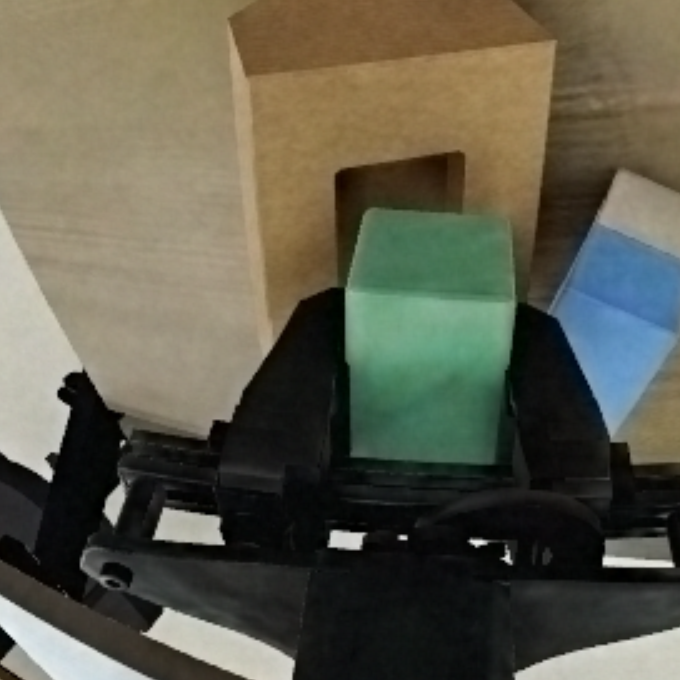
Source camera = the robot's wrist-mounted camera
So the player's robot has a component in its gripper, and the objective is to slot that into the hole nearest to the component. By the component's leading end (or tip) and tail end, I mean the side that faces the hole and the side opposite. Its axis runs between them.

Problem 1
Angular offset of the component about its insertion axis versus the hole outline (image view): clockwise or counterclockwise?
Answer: clockwise
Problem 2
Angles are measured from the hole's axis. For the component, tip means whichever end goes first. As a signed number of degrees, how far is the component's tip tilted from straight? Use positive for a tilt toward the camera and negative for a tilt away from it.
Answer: -14°
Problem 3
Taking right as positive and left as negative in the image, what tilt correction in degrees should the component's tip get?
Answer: -19°
